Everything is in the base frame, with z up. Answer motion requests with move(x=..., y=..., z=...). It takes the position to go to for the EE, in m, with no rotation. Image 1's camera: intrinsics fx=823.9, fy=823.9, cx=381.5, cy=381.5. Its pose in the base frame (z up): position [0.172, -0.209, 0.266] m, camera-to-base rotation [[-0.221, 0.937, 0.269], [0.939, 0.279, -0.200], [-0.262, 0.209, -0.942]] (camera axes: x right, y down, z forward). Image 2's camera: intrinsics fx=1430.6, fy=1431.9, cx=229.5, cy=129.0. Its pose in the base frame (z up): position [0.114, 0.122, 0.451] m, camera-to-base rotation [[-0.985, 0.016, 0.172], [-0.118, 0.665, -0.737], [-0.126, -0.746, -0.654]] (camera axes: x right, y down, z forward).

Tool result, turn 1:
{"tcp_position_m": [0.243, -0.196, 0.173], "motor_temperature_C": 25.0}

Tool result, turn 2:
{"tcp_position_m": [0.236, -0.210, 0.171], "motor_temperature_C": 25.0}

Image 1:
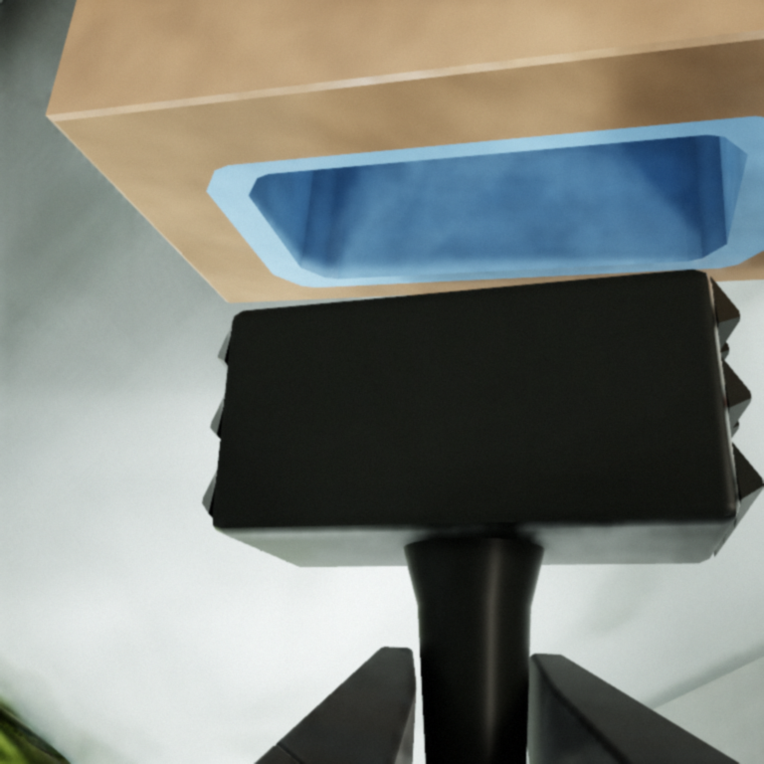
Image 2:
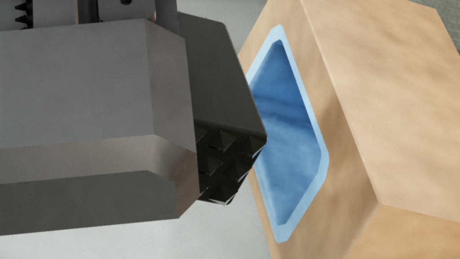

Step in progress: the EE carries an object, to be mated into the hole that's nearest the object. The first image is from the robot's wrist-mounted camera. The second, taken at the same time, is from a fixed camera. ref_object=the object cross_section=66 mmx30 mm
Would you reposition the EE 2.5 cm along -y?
move(x=0.236, y=-0.235, z=0.171)
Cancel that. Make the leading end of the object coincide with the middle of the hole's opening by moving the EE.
move(x=0.221, y=-0.213, z=0.161)
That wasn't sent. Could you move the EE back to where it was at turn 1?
move(x=0.243, y=-0.196, z=0.173)
